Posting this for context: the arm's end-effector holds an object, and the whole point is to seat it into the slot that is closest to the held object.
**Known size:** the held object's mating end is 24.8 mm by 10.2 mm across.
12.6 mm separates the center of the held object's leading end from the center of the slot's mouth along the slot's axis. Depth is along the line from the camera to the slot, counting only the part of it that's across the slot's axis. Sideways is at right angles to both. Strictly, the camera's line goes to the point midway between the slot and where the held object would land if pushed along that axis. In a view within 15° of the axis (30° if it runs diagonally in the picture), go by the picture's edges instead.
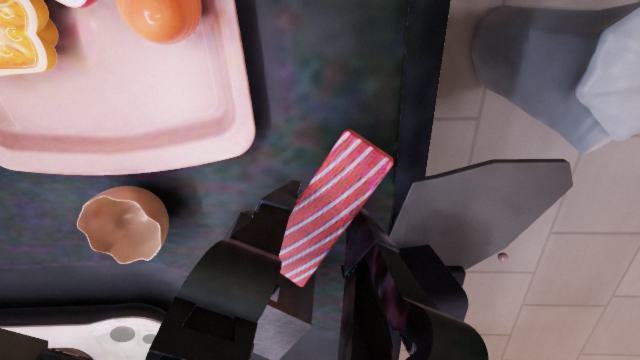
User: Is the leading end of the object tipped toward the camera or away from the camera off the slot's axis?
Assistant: toward

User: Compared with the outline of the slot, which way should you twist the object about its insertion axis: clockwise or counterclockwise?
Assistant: Twist it counterclockwise.

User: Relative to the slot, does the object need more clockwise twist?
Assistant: No.

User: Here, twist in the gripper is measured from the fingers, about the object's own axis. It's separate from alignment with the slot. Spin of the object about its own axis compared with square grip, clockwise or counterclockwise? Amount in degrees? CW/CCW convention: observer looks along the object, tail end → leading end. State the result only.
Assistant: clockwise, 18°

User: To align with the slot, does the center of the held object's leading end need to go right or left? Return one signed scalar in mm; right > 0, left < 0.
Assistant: -6

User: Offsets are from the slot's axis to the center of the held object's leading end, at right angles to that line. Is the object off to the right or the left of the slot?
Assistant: It's off to the right.

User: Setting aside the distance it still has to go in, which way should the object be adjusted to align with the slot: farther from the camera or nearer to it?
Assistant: Nearer

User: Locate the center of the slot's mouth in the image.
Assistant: (256, 283)

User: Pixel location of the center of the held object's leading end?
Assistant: (283, 268)

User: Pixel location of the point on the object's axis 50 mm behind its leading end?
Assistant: (339, 189)

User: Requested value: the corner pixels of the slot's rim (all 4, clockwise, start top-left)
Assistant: (236, 264), (280, 285), (277, 302), (229, 280)

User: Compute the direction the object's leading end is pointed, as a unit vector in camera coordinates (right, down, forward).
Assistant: [-0.53, 0.80, 0.29]

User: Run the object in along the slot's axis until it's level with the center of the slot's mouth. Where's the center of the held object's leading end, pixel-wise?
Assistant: (271, 284)

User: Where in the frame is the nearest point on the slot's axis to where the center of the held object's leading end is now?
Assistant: (268, 267)
